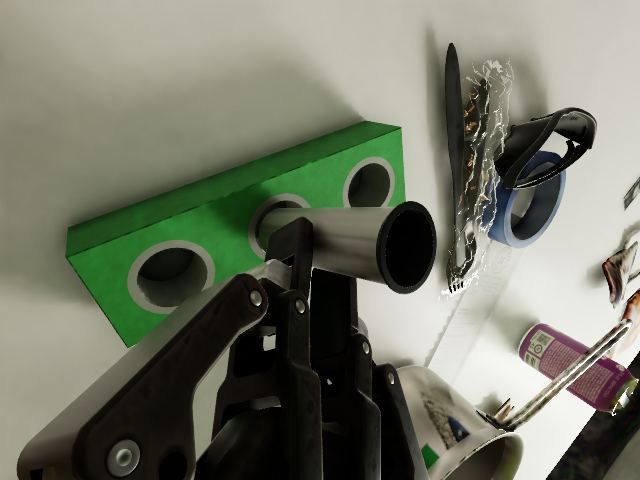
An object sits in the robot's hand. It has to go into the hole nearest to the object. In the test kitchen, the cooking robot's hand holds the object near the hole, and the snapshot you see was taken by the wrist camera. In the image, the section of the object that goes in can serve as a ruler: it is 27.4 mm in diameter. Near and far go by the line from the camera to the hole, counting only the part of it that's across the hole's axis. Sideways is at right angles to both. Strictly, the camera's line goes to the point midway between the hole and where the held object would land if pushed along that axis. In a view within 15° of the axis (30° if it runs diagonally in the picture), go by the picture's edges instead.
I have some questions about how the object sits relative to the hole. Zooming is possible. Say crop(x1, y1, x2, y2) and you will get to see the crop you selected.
crop(150, 90, 460, 400)
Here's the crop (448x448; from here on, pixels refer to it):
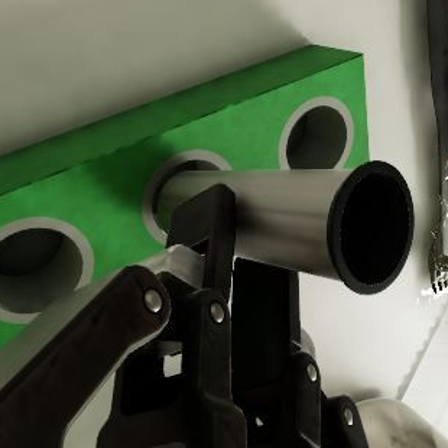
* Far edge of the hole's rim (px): (218, 222)
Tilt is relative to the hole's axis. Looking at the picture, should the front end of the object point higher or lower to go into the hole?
higher
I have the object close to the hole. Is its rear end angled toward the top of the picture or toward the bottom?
Top
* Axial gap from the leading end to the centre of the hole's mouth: 4 mm
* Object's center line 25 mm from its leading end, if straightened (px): (221, 234)
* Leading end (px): (188, 207)
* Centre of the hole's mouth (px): (192, 200)
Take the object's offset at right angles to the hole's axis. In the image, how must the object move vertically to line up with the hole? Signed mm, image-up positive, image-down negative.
+3 mm
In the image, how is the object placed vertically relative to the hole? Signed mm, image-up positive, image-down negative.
-3 mm
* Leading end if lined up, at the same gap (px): (197, 204)
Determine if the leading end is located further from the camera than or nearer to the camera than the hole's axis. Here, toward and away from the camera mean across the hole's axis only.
Nearer
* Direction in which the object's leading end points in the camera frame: [-0.64, -0.08, 0.76]
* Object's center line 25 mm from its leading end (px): (231, 212)
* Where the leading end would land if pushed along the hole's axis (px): (183, 203)
